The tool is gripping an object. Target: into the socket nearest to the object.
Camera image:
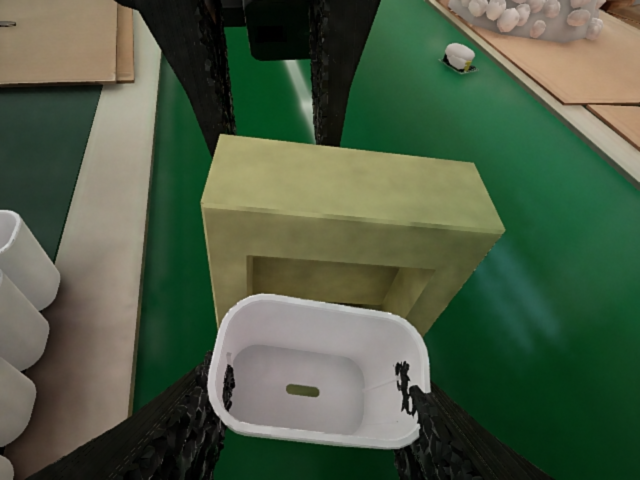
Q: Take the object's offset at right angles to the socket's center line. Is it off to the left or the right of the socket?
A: left
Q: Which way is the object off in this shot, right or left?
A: It's off to the left.
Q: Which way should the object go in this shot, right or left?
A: It should go right.
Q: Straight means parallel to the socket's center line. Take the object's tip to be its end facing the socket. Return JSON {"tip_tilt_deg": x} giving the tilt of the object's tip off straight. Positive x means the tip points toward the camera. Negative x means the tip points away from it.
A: {"tip_tilt_deg": 11}
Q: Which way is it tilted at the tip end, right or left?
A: right
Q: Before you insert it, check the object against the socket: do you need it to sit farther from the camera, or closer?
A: Farther
